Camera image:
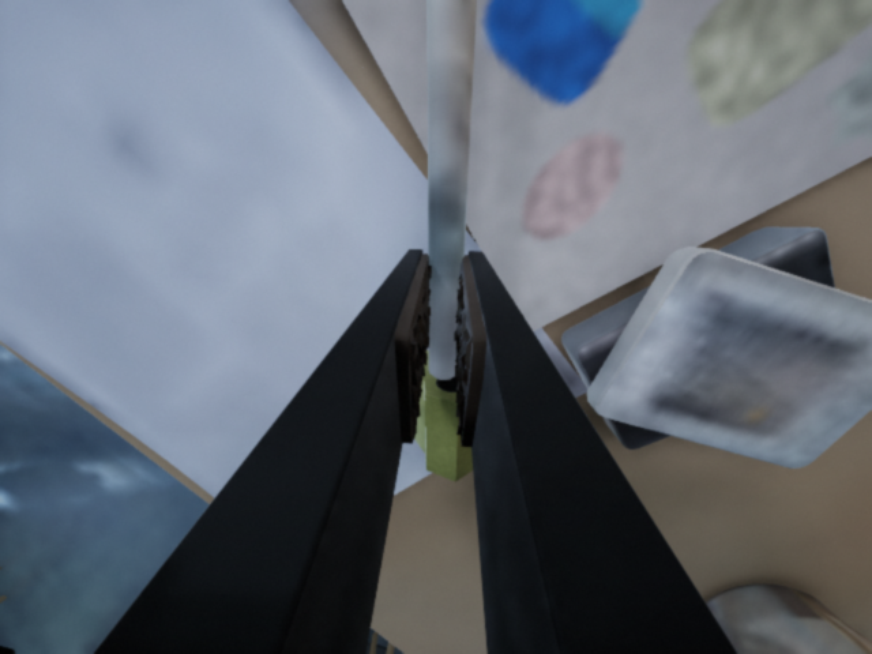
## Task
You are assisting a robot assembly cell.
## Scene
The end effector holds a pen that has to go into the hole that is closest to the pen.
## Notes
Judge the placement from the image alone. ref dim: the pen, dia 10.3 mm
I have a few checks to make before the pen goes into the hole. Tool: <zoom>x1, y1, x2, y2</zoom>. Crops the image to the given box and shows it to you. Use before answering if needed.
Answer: <zoom>350, 260, 510, 420</zoom>
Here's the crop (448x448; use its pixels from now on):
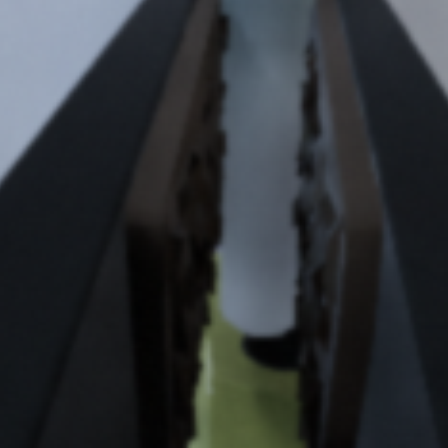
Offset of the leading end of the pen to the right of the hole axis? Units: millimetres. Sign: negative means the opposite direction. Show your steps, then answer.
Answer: Leading end at (262, 322), hole at (289, 343)
Gap along the axis ≈ 2.8 mm
Pushed straight in, it lands at (262, 342)
Its miss has a component of 26.8 px to the left
Scale that way ≈ 8.17 px/mm
Offset = 26.8 / 8.17 = 3.3 mm
So: -3.3
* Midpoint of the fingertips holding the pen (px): (263, 92)
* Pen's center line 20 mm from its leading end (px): (266, 169)
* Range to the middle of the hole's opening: 9.3 cm
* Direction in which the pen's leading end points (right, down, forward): [-0.01, 0.92, 0.39]
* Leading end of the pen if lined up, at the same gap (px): (289, 323)
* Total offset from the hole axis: 3.3 mm
